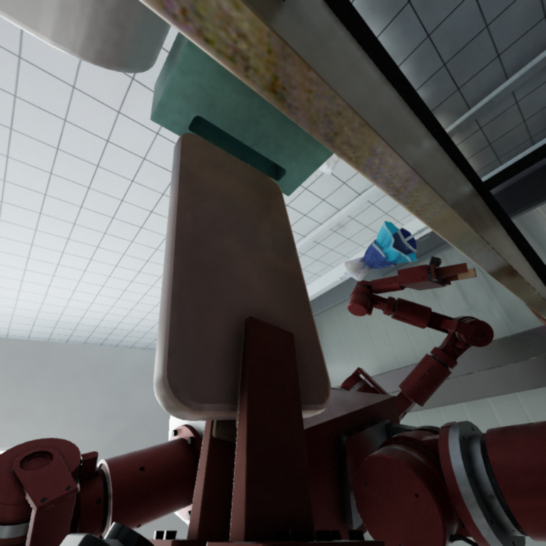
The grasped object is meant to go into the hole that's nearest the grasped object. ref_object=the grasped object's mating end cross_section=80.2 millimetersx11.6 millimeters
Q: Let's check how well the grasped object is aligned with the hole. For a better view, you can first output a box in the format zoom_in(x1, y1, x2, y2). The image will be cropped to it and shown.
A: zoom_in(20, 50, 350, 380)
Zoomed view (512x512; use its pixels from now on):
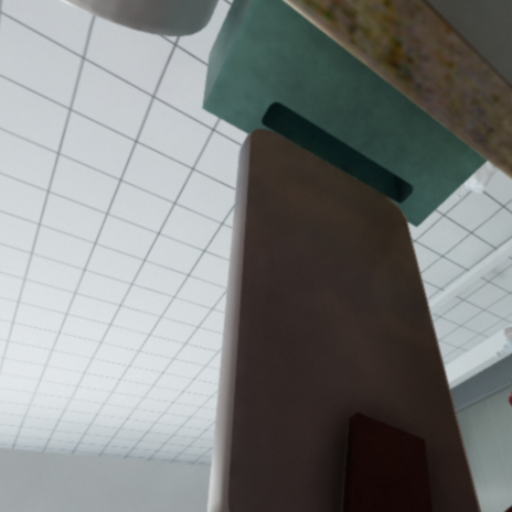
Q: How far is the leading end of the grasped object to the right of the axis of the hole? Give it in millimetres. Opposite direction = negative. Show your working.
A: Leading end at (329, 174), hole at (345, 158)
Gap along the axis ≈ 14.2 mm
Pushed straight in, it lands at (327, 155)
Its miss has a component of 17.8 px to the left
Scale that way ≈ 2.13 px/mm
Offset = 17.8 / 2.13 = 8.4 mm
Answer: -8.4
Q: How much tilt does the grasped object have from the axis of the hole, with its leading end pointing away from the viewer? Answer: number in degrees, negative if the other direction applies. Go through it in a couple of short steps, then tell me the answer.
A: If it were straight, the grasped object would be seen about 38° from end-on
It's seen about 34° from end-on
Its back end leans 38 - 34 = 4° toward the viewer, so its leading end points away from the viewer
Answer: +4
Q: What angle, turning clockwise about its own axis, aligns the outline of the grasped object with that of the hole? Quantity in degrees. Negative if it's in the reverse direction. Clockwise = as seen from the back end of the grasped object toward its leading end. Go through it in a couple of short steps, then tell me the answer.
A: Across its leading end, its midline runs from (261, 136) to (386, 206)
Matched to the hole, that would run from (262, 135) to (385, 207)
So it's rolled about 1° anticlockwise
Answer: +1
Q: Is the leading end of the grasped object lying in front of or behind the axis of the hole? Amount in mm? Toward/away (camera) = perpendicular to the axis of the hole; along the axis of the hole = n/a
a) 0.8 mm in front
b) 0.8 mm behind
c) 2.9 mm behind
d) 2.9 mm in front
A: d
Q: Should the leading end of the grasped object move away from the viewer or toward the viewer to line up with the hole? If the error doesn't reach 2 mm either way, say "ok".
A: away
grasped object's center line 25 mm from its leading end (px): (333, 209)
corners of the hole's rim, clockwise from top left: (273, 98), (416, 188), (400, 204), (259, 122)
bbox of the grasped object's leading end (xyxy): [255, 125, 393, 214]
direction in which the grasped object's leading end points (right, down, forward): [-0.15, -0.81, 0.57]
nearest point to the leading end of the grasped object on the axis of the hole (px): (348, 178)
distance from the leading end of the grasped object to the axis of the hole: 8.9 mm
